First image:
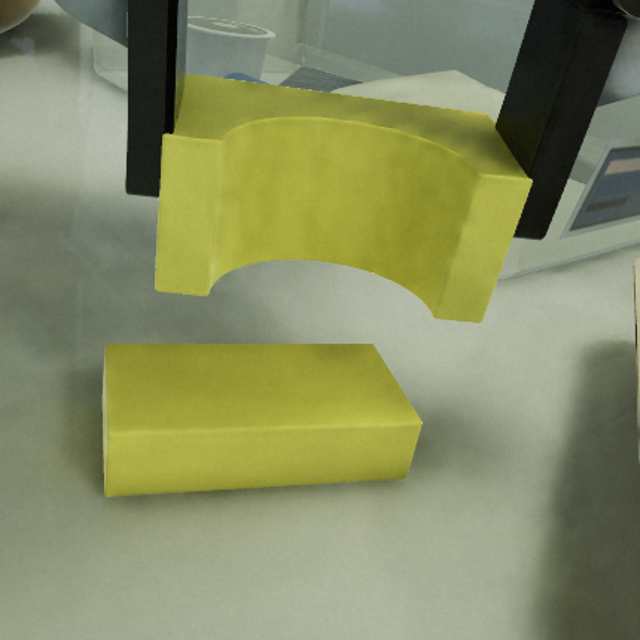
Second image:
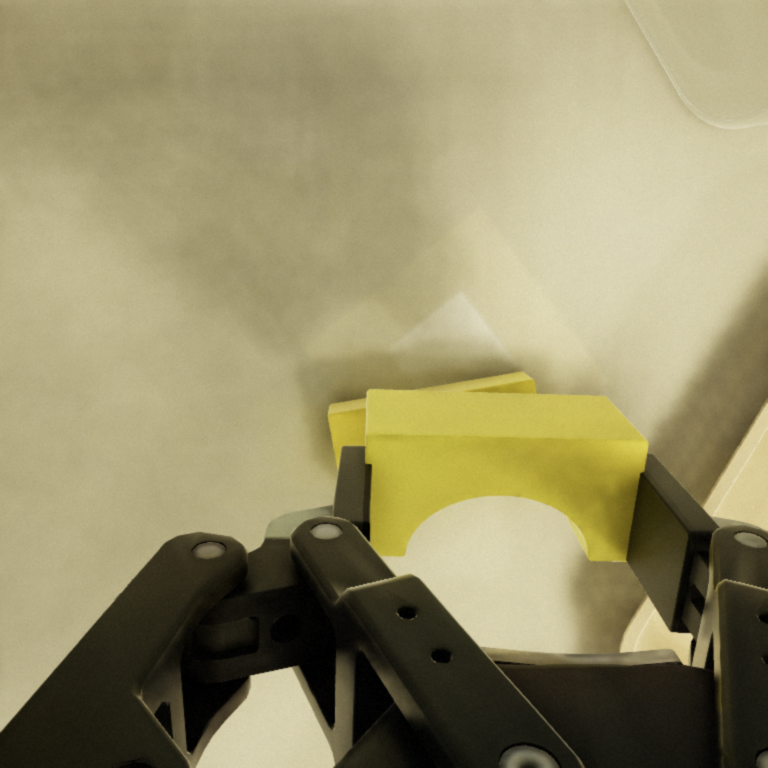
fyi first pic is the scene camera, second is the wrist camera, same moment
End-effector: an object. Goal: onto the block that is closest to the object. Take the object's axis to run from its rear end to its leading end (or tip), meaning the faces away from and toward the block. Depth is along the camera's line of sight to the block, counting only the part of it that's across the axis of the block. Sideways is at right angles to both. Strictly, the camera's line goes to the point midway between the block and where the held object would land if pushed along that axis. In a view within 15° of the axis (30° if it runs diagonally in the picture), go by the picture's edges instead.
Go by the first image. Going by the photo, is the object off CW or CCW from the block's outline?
It's off 11° CW.
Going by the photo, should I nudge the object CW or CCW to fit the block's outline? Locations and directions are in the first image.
Nudge it 11° CCW.
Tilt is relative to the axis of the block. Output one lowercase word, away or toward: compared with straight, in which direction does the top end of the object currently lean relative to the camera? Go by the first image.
toward
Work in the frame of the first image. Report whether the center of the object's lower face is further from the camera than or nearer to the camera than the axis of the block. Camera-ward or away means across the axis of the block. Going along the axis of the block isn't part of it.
Further
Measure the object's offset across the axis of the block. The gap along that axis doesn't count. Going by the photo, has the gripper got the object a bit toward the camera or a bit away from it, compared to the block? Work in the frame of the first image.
A bit away from the camera, 7.7 mm.
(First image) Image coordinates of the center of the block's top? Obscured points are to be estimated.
(260, 381)
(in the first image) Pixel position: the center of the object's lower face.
(318, 264)
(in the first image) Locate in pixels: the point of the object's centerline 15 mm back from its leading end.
(331, 196)
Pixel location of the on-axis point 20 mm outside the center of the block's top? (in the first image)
(275, 292)
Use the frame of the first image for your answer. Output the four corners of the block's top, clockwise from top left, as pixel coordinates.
(103, 341), (374, 341), (426, 423), (106, 434)
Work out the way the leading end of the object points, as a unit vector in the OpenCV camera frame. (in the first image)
[-0.15, 0.82, 0.55]
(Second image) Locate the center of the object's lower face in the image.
(482, 446)
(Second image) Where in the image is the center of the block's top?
(439, 446)
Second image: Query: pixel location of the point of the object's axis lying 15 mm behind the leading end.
(492, 471)
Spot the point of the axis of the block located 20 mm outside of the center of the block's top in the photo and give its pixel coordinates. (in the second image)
(447, 467)
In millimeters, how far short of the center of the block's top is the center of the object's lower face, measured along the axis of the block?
23.7 mm
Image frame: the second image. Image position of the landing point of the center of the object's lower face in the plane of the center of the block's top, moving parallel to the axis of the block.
(468, 424)
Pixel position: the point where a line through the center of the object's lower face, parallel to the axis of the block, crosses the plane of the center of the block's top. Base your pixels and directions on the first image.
(299, 366)
